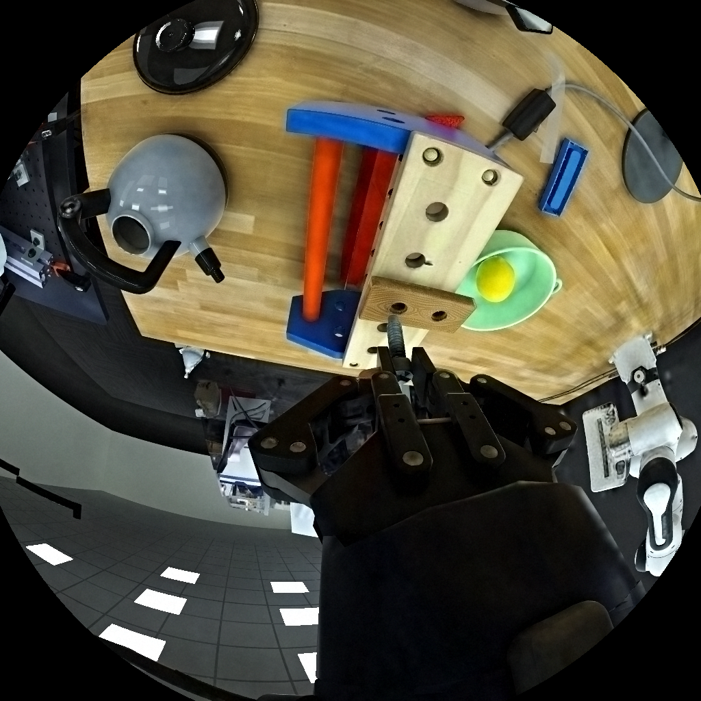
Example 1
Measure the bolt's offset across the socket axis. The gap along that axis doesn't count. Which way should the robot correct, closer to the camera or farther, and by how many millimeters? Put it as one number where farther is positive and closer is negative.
-2.0 mm

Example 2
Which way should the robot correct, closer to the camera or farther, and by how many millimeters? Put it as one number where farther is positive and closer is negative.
-2.0 mm

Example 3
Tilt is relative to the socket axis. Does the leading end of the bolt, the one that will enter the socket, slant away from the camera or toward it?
away

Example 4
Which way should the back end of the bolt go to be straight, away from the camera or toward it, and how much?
Away from the camera, 6.3 degrees.

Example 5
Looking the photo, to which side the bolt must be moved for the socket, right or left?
Right

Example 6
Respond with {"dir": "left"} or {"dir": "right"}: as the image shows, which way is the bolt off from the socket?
{"dir": "left"}

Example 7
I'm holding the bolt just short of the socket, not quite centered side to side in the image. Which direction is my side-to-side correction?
Rightward.
